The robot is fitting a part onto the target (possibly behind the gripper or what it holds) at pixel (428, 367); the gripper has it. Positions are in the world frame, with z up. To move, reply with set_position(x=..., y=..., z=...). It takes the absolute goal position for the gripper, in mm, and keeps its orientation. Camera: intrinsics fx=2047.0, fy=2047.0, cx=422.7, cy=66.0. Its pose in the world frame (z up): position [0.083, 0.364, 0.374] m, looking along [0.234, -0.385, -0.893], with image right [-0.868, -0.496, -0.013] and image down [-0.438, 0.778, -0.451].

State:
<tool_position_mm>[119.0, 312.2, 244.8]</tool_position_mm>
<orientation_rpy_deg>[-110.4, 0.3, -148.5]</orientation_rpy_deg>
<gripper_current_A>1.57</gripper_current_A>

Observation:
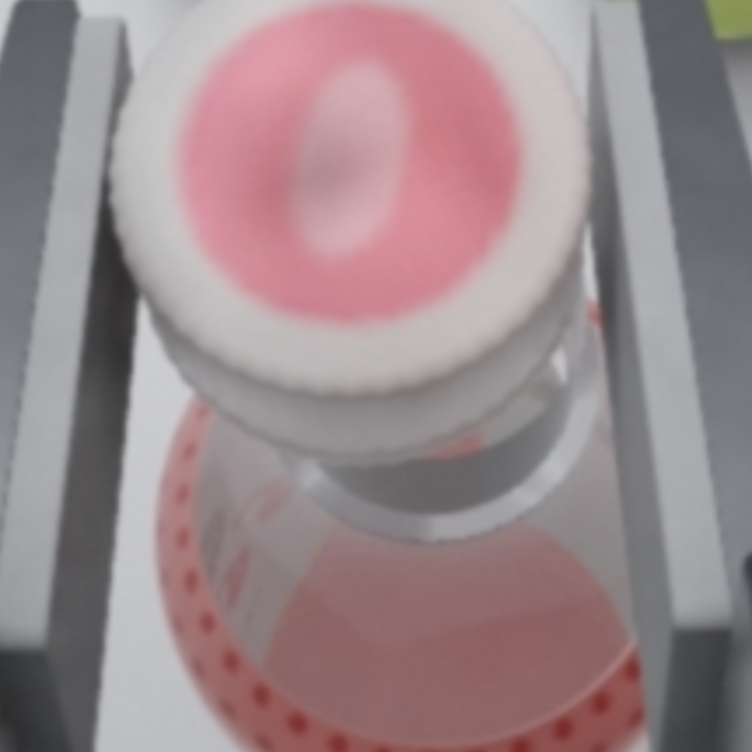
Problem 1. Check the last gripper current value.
1.57 A

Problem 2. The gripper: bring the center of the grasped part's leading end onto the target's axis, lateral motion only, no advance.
set_position(x=118.1, y=305.4, z=244.8)
